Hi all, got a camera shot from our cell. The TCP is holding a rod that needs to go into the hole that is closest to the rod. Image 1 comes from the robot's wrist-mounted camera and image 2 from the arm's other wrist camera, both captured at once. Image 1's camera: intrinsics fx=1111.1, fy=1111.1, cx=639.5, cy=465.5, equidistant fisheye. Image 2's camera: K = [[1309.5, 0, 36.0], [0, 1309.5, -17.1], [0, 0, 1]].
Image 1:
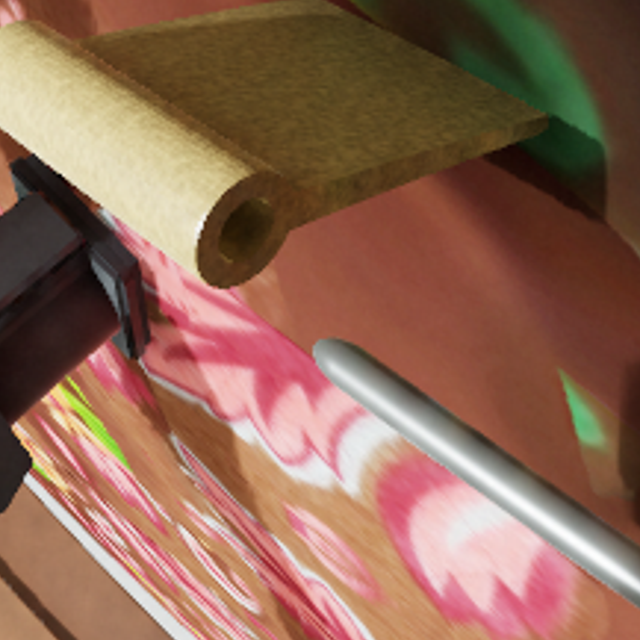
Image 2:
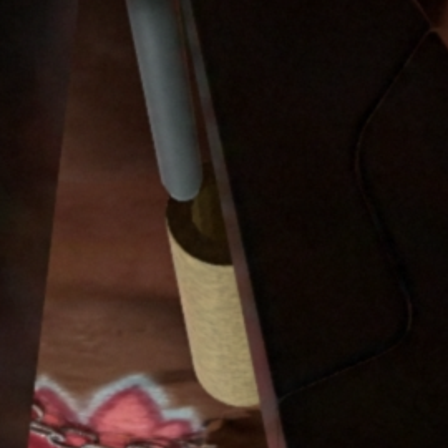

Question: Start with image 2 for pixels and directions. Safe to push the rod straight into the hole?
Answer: No. Move the rod 4.4 mm right and 7.3 mm away from the camera. Then guide it straight in.
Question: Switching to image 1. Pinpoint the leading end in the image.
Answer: (318, 344)
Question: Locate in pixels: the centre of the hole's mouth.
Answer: (246, 231)
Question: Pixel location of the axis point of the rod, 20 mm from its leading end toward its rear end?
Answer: (468, 454)
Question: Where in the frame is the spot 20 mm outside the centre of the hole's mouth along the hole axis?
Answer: (369, 316)
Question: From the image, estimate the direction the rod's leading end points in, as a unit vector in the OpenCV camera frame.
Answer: [-0.80, -0.54, 0.26]
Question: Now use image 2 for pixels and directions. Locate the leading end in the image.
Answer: (184, 192)
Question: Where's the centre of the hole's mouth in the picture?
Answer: (224, 211)
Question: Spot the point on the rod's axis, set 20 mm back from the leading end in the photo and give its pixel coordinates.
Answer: (169, 102)
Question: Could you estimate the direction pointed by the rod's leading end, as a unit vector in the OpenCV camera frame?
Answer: [0.17, 0.57, 0.80]
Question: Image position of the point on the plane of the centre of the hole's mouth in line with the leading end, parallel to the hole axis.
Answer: (197, 269)
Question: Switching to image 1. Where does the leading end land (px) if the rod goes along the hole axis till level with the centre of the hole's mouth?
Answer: (188, 249)
